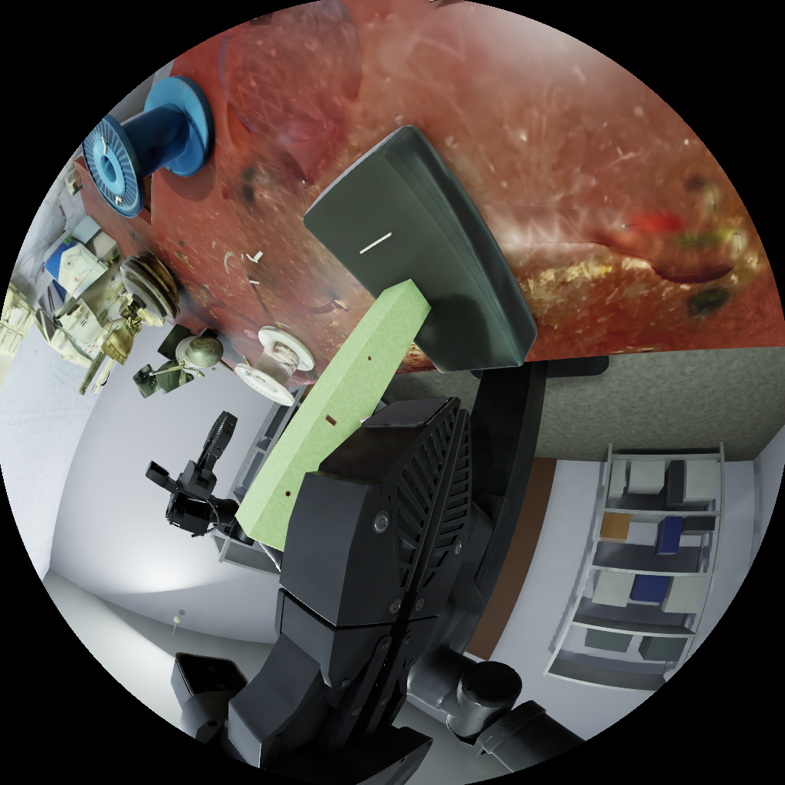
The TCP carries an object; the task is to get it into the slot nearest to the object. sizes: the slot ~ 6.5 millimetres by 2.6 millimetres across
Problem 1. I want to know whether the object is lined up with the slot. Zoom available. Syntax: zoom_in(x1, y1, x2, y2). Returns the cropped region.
zoom_in(290, 380, 390, 480)
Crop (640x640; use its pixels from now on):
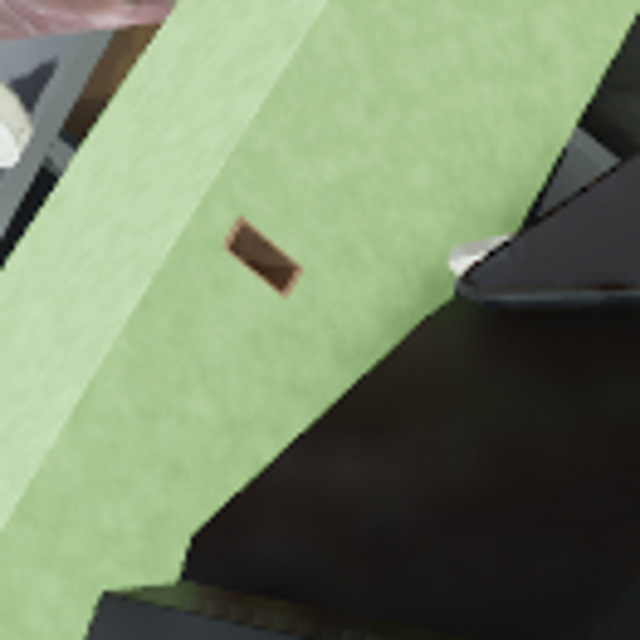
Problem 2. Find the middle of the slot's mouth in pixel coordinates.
(263, 258)
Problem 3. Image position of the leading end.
(471, 279)
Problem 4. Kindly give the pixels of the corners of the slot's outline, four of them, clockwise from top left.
(243, 221), (298, 267), (282, 293), (227, 248)
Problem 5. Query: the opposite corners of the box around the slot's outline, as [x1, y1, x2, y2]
[227, 221, 298, 293]
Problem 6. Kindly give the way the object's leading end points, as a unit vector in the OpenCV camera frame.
[-0.82, 0.22, 0.53]
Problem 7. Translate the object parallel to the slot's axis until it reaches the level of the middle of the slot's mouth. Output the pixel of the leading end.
(268, 260)
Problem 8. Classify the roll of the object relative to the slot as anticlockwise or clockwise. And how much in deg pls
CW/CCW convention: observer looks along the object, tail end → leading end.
clockwise, 7 deg
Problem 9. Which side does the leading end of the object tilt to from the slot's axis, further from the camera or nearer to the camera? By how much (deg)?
Hard to tell from this view: somewhere between 32 deg nearer and 2 deg further. I'd look again from closer, or from another side.
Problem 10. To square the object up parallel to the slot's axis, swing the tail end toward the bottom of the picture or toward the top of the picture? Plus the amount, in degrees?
Can't tell exactly from this view: probably between 4 deg up and 31 deg down. A closer look or another angle would help.
